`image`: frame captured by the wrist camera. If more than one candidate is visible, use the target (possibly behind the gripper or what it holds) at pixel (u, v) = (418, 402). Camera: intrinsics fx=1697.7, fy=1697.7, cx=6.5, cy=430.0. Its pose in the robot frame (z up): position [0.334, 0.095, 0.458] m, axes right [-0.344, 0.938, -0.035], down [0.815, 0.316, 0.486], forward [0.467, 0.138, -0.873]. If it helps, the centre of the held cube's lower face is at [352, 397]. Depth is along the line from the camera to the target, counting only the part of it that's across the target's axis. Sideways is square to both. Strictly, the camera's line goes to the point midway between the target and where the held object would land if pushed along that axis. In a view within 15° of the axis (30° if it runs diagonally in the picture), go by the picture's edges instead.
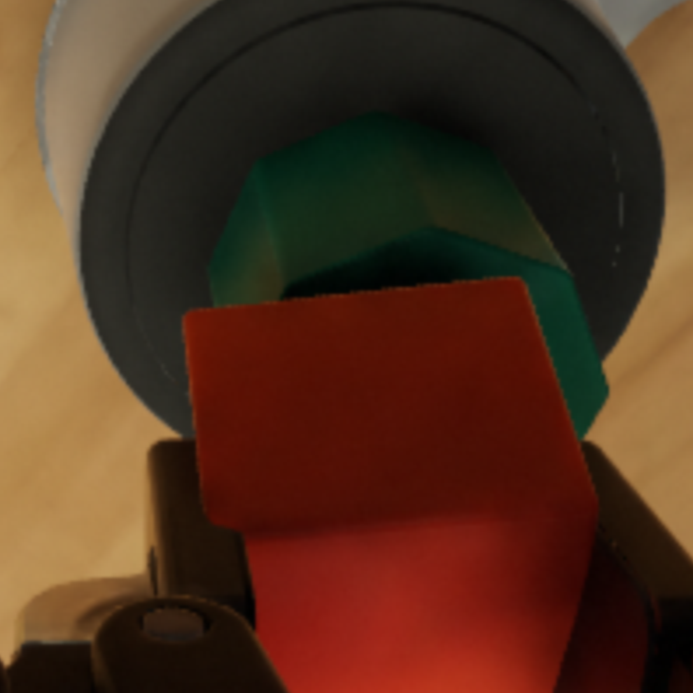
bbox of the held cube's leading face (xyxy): [181, 268, 523, 510]
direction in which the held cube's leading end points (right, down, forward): [0.02, -0.66, 0.75]
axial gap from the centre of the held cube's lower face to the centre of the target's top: 4.0 mm
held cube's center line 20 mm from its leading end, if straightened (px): [383, 497]
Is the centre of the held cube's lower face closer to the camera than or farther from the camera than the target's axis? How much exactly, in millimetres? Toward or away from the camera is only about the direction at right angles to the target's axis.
5.3 mm closer
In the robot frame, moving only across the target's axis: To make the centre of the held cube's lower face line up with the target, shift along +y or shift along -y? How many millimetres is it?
8.2 mm +y
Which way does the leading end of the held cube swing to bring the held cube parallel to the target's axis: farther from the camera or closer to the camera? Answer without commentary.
farther
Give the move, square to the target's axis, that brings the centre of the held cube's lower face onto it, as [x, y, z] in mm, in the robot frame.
[-0.3, 8.2, 0.0]
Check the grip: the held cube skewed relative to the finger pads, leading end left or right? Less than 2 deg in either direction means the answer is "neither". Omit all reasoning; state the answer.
neither
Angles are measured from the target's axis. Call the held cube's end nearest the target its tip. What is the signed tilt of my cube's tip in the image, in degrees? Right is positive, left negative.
3.9°
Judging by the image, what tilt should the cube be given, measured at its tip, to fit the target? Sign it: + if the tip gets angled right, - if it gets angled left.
-3.9°
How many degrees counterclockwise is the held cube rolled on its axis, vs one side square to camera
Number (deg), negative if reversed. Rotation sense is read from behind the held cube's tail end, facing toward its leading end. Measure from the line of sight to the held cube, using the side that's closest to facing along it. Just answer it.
-7.7
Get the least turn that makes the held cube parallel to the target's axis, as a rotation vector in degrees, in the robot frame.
[5, -11, 0]
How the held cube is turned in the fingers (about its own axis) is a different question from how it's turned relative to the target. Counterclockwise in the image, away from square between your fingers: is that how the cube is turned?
Yes
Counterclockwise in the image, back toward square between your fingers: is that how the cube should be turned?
No
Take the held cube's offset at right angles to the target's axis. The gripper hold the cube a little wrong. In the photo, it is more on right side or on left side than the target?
Left side
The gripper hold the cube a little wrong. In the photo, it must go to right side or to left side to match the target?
Right side
